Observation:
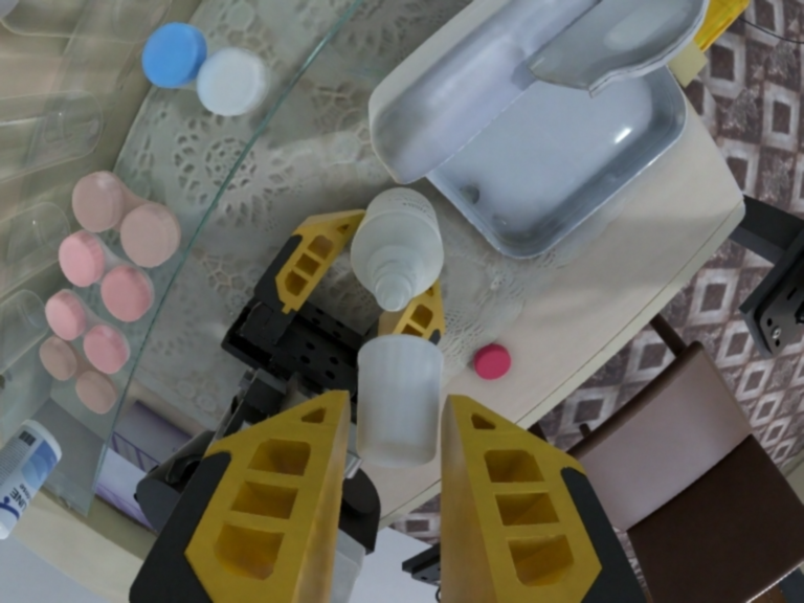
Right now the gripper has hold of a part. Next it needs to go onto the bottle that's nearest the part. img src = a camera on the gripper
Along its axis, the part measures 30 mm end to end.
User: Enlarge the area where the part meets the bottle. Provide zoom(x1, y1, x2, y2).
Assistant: zoom(280, 260, 510, 490)
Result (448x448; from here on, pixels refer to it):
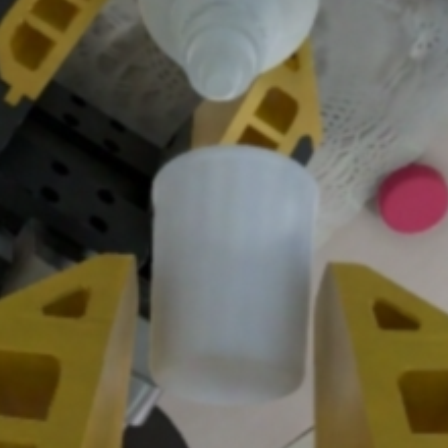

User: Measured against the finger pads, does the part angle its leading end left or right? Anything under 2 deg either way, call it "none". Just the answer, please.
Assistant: none

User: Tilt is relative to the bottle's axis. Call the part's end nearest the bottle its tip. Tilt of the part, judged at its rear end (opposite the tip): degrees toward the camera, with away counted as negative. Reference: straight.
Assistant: -22°

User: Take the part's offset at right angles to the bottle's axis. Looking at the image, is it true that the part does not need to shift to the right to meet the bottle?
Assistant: Yes

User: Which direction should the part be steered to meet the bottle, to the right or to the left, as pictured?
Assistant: It should be steered to the left.

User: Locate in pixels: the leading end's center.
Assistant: [235, 193]

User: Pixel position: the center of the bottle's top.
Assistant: [218, 86]

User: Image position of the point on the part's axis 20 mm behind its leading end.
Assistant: [230, 314]

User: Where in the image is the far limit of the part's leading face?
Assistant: [233, 235]

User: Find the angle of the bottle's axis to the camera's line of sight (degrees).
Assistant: 27

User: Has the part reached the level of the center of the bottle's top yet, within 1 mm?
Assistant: No

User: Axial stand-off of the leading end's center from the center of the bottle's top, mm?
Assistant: 33.9 mm

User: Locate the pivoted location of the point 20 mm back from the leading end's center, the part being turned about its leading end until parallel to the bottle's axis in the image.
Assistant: [233, 280]

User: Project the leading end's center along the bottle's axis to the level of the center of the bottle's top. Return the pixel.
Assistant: [238, 89]
